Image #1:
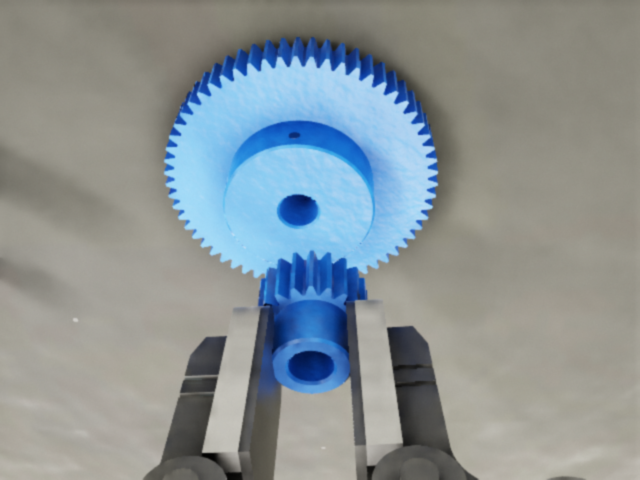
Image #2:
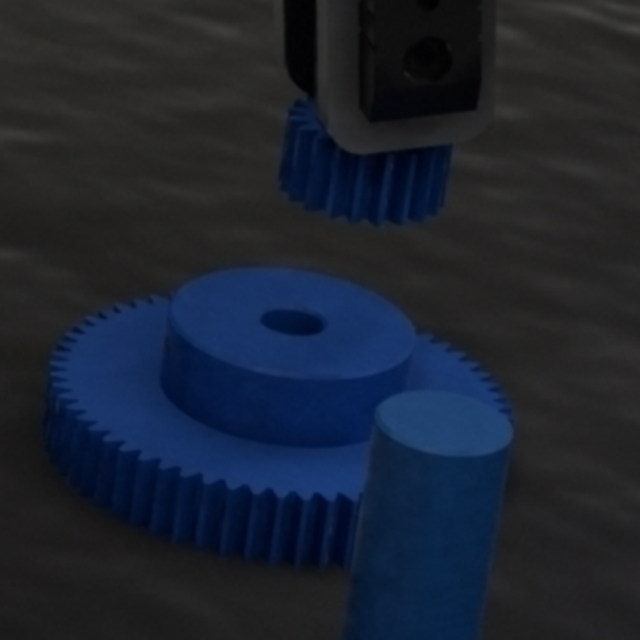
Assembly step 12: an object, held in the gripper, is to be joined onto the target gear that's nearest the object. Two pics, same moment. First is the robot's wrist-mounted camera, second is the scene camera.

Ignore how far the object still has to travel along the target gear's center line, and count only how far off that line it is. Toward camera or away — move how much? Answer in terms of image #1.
7.4 mm toward the camera.
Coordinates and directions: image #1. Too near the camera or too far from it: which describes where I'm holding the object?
Too far from it.
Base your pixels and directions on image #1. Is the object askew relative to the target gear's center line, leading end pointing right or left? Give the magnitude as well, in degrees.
Left, 1°
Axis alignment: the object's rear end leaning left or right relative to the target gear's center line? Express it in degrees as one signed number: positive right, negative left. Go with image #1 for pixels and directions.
1
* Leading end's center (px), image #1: [313, 291]
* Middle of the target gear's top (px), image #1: [298, 211]
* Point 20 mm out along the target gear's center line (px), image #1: [293, 273]
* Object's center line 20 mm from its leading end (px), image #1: [311, 367]
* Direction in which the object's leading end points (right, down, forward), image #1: [0.01, -0.63, 0.78]
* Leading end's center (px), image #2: [360, 193]
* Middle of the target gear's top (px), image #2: [292, 319]
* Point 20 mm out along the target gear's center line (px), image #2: [312, 180]
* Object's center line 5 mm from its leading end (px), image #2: [366, 158]
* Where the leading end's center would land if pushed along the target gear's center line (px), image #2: [343, 309]
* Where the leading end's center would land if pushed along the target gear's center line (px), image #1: [315, 239]
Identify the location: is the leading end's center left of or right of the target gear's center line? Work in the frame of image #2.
Right
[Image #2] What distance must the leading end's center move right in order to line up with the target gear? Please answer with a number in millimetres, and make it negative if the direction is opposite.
-6.5
